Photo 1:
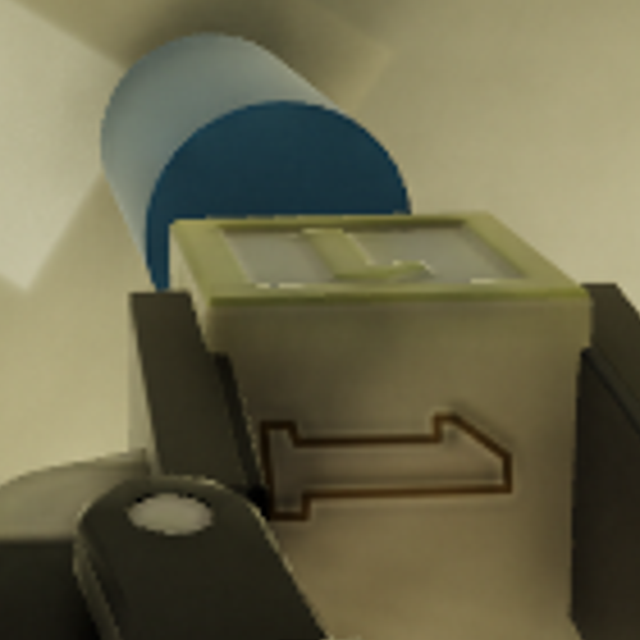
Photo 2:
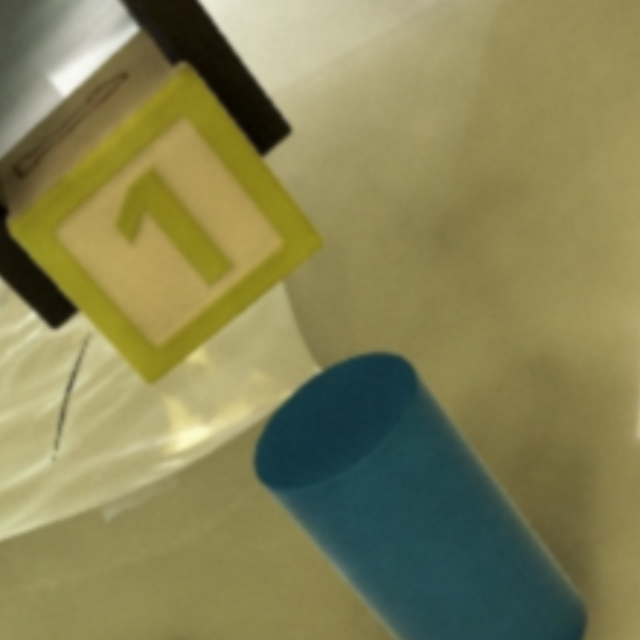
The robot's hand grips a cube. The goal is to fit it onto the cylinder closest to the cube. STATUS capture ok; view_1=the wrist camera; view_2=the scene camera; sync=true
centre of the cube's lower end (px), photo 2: (212, 282)
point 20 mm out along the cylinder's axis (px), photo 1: (313, 280)
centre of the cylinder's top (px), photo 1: (279, 235)
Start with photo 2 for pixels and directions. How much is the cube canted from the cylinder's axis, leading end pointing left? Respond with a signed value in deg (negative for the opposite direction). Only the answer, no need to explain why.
-0.9
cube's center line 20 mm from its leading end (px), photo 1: (376, 441)
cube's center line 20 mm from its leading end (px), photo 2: (125, 177)
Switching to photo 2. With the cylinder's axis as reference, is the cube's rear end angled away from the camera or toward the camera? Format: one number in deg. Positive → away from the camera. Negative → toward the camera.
1.7
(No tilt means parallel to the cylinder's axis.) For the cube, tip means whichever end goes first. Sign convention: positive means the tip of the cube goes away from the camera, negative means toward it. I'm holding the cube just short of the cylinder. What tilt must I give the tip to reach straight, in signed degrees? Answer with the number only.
1.7
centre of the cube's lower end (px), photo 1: (332, 377)
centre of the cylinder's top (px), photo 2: (330, 419)
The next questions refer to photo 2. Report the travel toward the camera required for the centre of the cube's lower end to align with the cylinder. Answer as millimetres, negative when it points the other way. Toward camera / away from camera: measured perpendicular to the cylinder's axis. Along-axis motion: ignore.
-5.6
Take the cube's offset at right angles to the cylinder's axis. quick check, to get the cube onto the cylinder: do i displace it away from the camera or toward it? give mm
away from the camera, 5.6 mm
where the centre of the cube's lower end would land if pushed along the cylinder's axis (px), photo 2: (337, 438)
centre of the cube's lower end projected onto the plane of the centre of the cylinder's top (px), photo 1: (272, 286)
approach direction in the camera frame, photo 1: [-0.01, -0.24, 0.97]
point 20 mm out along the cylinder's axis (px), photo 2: (259, 330)
